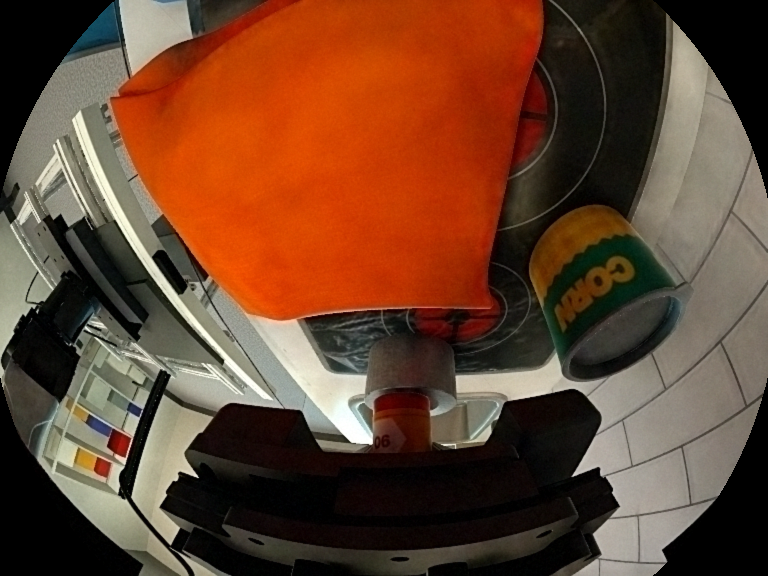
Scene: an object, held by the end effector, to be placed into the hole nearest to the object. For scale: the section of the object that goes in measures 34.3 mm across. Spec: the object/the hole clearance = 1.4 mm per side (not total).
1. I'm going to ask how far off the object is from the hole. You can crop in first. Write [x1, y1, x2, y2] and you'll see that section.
[340, 300, 500, 460]
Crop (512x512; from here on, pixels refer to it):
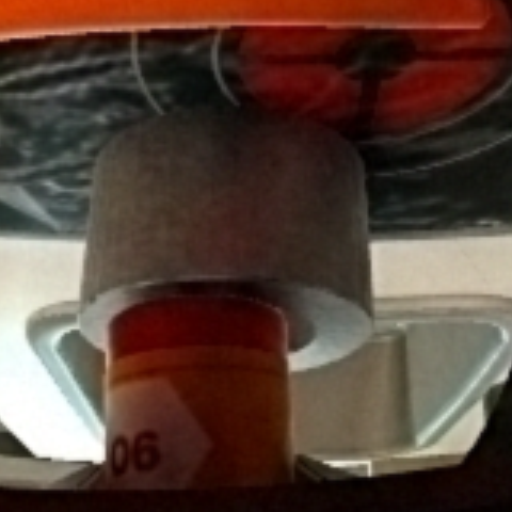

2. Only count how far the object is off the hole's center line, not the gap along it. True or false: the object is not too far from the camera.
True

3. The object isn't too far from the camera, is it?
No, it isn't.

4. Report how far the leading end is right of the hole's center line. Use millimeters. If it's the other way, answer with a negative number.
-5.8

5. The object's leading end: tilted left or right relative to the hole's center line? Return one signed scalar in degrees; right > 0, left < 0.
-4

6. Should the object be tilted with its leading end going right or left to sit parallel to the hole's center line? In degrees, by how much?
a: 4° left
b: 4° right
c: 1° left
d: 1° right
b
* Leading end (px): [196, 320]
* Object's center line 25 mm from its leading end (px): [199, 447]
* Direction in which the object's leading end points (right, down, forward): [0.00, -0.73, 0.68]
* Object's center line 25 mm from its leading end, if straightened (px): [189, 446]
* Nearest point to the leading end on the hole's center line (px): [225, 342]
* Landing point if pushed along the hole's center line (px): [196, 313]
